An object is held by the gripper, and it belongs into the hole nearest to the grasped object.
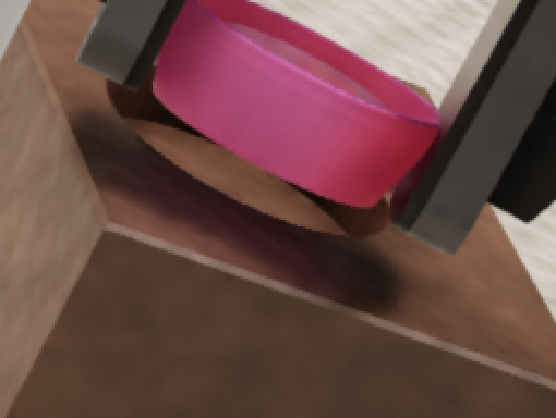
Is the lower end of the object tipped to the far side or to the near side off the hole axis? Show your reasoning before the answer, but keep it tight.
Lower end at (263, 146)
10 mm back along its center line: (310, 59)
If it were straight, that would be at (308, 62)
The difference has a component of 4.7 px to the far side
At about 2.97 px/mm, that's 4.7 / 2.97 = 1.6 mm
Its top leans asin(1.6 / 10) = 9° that way, so its lower end points to the near side
Answer: Near side
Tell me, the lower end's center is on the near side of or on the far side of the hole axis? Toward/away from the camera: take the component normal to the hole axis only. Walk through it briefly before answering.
Lower end at (263, 146), hole at (249, 149)
Gap along the axis ≈ 6.8 mm
Pushed straight in, it lands at (232, 203)
Its miss has a component of 55.5 px to the near side
Scale that way ≈ 3.13 px/mm
Offset = 55.5 / 3.13 = 17.7 mm
Answer: Near side
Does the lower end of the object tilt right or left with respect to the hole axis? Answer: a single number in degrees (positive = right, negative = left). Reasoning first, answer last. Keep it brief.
Lower end at (263, 146)
10 mm back along its center line: (310, 59)
If it were straight, that would be at (308, 62)
The difference has a component of 0.7 px right
At about 10.1 px/mm, that's 0.7 / 10.1 = 0.1 mm
Its top leans asin(0.1 / 10) = 1° that way, so its lower end points left
Answer: -1
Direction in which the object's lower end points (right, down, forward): [-0.48, 0.87, 0.11]
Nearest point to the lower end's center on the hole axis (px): (278, 94)
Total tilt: 9°
